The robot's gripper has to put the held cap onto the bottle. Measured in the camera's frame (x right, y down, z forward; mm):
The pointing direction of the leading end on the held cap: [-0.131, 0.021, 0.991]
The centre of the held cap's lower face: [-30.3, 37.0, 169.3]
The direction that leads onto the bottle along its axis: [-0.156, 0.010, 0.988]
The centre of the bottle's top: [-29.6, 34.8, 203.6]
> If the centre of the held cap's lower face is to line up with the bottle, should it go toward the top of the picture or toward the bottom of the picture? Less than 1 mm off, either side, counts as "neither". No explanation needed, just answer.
Up
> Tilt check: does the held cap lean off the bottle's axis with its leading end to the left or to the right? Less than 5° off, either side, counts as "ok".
ok
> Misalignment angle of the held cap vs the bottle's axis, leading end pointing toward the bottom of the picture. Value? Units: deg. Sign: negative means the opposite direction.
1
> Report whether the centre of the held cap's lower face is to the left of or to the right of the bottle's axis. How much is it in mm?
6.1 mm left
